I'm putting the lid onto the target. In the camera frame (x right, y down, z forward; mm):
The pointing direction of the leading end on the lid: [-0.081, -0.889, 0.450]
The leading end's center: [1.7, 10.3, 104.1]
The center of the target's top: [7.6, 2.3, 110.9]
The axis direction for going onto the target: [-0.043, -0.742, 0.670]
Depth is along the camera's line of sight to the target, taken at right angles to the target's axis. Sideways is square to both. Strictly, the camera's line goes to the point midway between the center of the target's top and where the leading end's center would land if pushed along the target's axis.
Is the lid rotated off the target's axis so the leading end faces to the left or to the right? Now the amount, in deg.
0.9° left

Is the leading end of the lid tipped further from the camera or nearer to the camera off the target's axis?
Nearer

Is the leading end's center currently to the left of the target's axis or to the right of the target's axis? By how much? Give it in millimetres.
6.4 mm left
